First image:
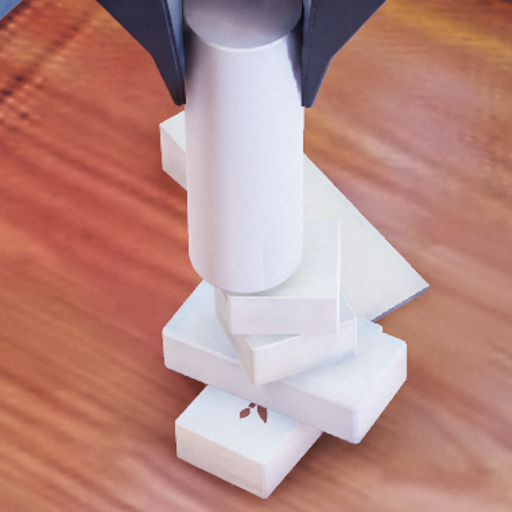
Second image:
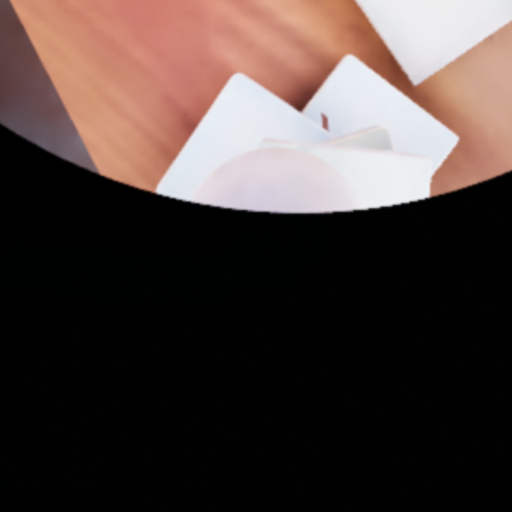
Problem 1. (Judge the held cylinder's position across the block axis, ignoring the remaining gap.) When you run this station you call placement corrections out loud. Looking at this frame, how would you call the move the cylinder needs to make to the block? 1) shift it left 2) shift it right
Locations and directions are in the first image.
2
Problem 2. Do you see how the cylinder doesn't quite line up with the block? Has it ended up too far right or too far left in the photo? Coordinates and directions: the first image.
It's ended up too far left.
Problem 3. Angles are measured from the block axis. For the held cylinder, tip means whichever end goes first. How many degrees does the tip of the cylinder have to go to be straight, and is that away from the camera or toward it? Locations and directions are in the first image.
3°, toward the camera
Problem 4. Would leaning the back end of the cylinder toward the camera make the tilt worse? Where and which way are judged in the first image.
Yes
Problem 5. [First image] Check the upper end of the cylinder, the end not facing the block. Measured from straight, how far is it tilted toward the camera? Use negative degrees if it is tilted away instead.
3°
